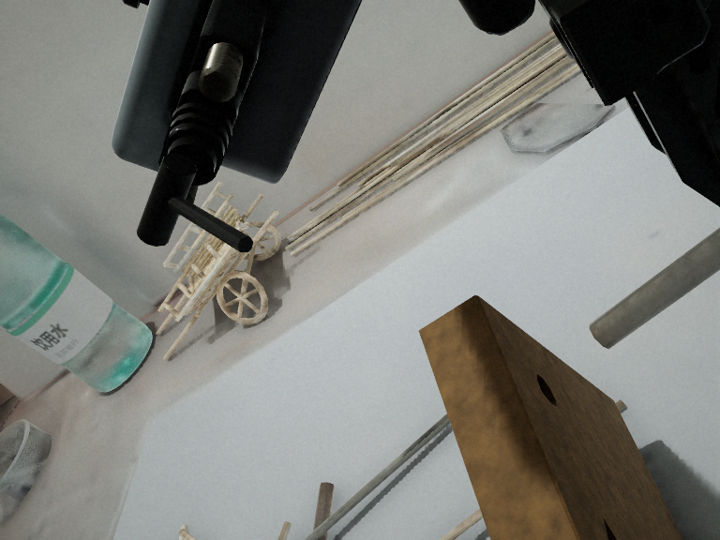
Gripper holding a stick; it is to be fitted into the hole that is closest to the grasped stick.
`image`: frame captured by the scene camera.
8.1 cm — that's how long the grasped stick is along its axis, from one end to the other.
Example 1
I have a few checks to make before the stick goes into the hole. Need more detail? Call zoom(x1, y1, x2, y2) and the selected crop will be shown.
zoom(460, 240, 720, 500)
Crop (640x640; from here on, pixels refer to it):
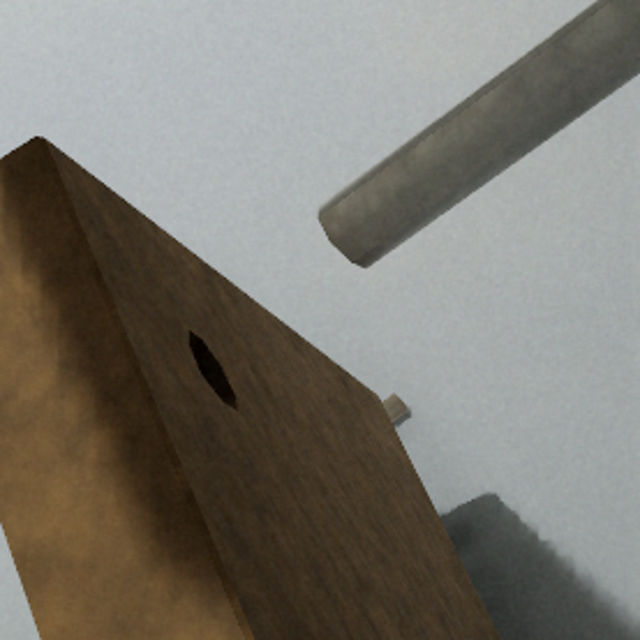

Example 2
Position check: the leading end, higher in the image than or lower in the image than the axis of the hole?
Higher

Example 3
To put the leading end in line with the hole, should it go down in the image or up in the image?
Down

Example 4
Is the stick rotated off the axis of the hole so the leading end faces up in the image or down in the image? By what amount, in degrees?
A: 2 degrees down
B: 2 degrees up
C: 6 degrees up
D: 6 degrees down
D

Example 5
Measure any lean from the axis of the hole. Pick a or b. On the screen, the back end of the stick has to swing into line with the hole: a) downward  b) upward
a

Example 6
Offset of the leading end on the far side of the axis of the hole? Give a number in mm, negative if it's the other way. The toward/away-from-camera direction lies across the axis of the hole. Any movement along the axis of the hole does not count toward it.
-1

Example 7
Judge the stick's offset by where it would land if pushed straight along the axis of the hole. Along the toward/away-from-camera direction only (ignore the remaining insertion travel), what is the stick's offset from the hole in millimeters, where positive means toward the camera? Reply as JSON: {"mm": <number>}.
{"mm": 1}

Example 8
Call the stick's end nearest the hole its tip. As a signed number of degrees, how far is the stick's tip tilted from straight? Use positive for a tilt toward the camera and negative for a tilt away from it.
-9°

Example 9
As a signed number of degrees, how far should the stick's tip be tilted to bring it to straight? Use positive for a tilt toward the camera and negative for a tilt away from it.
+9°

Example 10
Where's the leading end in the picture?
(341,237)

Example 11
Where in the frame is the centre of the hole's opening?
(212,370)

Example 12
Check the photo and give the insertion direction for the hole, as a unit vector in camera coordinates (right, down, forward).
[-0.77, 0.53, 0.35]

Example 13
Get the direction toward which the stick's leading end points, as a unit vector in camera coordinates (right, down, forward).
[-0.64, 0.61, 0.46]

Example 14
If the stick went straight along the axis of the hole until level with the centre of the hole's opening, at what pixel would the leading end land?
(182,328)

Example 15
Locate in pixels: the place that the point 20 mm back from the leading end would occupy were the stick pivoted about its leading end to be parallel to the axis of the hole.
(536,126)
